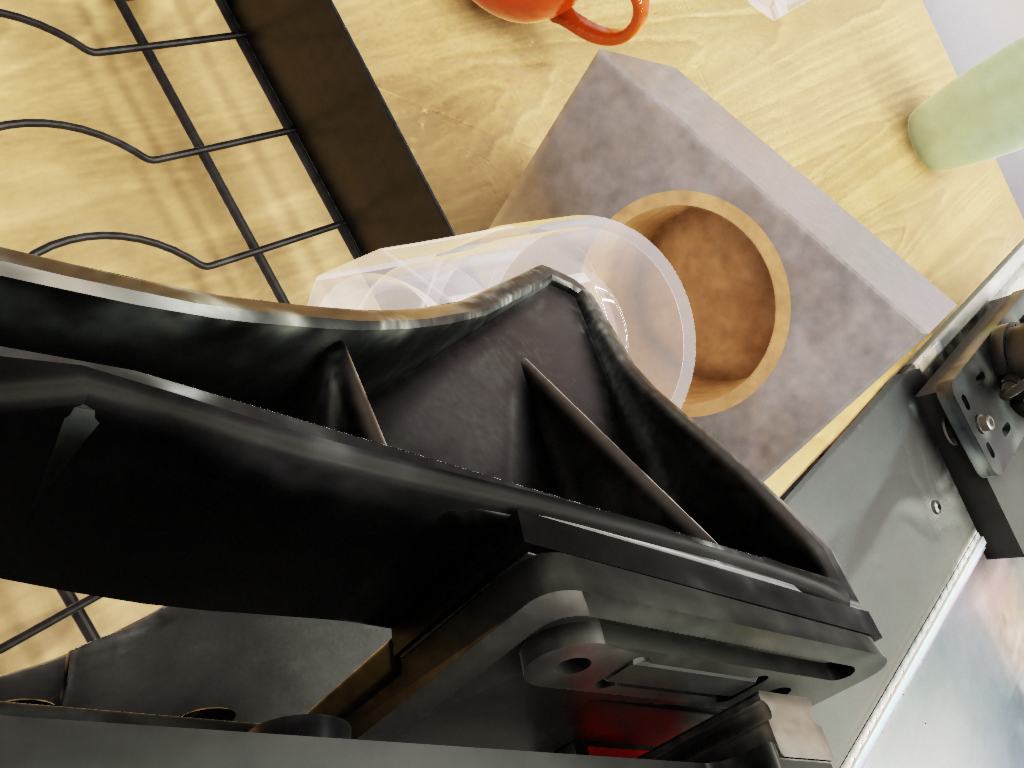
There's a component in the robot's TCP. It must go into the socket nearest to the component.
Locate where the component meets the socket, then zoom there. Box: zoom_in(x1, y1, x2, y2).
zoom_in(480, 80, 930, 530)
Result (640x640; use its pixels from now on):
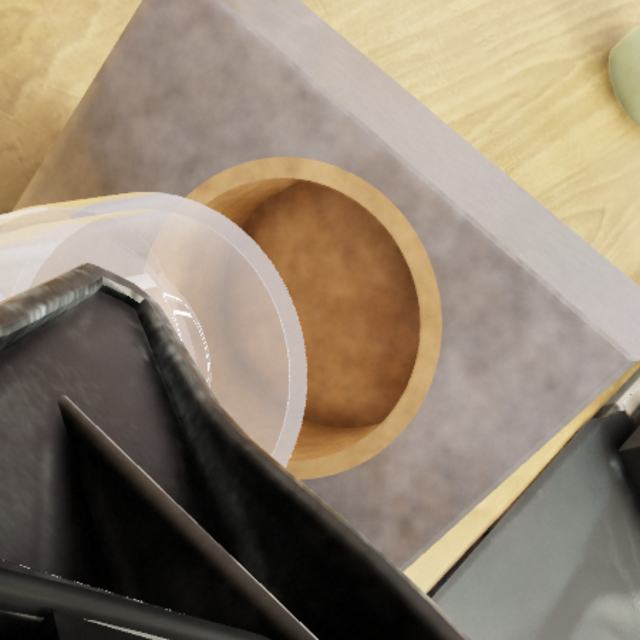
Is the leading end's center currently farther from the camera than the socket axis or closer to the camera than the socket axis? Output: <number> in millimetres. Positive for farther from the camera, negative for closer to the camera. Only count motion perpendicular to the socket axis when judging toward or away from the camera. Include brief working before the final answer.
Leading end at (140, 372), socket at (277, 323)
Gap along the axis ≈ 66.4 mm
Pushed straight in, it lands at (289, 322)
Its miss has a component of 11.0 px closer to the camera
Scale that way ≈ 4.06 px/mm
Offset = 11.0 / 4.06 = 2.7 mm
Answer: -2.7
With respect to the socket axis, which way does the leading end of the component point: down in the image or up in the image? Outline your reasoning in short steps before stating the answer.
Leading end at (140, 372)
10 mm back along its center line: (110, 377)
If it were straight, that would be at (110, 382)
The difference has a component of 4.4 px up in the image
At about 5.73 px/mm, that's 4.4 / 5.73 = 0.8 mm
Its back end leans asin(0.8 / 10) = 5° that way, so its leading end points down in the image
Answer: Down
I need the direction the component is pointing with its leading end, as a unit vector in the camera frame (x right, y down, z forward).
[0.58, -0.13, 0.80]
